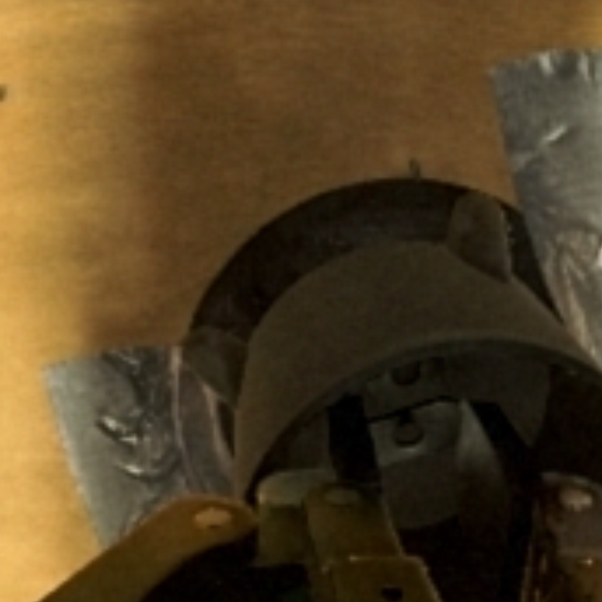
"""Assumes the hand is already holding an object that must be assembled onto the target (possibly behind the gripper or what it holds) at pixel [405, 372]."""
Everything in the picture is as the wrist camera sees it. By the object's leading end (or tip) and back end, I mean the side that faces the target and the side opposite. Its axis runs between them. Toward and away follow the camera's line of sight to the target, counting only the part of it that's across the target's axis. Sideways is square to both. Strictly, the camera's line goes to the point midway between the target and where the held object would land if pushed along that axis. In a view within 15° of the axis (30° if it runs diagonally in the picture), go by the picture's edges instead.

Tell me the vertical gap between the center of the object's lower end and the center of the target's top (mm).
34 mm
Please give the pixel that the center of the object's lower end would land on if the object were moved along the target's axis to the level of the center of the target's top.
(382, 368)
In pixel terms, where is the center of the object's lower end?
(406, 429)
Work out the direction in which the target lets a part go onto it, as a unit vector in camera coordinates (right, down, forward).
[0.00, -0.46, 0.89]
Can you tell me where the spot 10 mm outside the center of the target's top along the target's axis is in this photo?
(413, 388)
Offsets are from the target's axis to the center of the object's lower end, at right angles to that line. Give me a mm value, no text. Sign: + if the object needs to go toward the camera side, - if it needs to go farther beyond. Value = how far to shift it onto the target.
-3
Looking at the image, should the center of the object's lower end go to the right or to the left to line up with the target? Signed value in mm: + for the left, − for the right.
-5
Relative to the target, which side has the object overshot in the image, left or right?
Left
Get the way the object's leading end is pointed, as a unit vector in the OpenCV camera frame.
[0.01, -0.48, 0.88]
